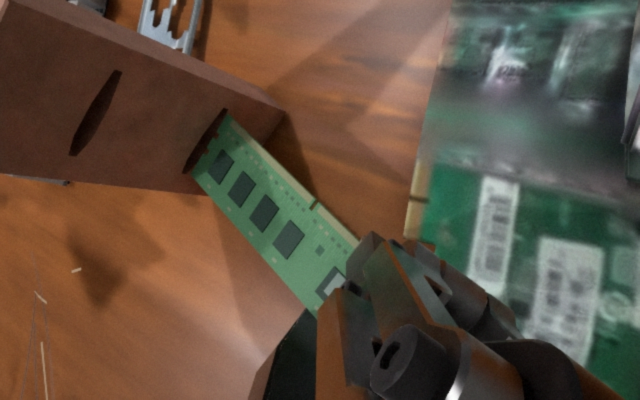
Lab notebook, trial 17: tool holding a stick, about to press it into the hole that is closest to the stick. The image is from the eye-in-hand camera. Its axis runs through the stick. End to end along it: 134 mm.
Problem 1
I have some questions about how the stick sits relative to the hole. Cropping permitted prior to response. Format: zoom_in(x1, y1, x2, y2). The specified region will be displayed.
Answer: zoom_in(140, 50, 410, 320)
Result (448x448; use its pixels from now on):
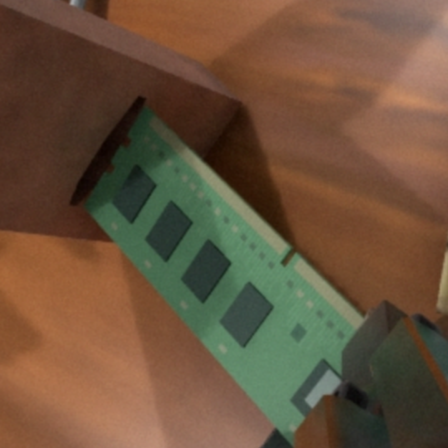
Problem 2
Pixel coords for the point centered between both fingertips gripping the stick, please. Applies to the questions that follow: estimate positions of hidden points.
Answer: [336, 372]
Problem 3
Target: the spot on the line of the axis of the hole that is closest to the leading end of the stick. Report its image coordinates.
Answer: [109, 155]
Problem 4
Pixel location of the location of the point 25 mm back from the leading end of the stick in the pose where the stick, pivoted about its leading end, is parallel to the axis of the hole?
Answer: [171, 222]
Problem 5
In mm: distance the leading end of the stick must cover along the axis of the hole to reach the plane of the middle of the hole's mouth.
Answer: 1 mm
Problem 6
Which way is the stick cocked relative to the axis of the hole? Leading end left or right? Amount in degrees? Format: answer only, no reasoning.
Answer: Left, 1.4 degrees
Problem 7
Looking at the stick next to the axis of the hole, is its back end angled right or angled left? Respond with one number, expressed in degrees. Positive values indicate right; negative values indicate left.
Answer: 1.4
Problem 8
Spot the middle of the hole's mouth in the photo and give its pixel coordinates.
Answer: [107, 152]
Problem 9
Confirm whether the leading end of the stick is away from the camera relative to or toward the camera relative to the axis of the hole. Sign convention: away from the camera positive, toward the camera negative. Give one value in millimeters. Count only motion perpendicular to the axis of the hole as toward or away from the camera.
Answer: 2
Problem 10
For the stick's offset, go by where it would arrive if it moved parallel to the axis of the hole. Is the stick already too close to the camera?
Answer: No
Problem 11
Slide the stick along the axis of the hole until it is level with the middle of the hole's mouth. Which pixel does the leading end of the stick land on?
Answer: [112, 154]
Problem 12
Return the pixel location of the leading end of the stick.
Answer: [114, 157]
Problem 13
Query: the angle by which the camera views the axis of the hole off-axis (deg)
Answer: 49.4 degrees
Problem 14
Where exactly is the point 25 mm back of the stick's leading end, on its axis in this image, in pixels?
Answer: [172, 220]
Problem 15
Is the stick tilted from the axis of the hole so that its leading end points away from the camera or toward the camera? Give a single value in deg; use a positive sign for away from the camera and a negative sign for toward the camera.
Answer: 0.2
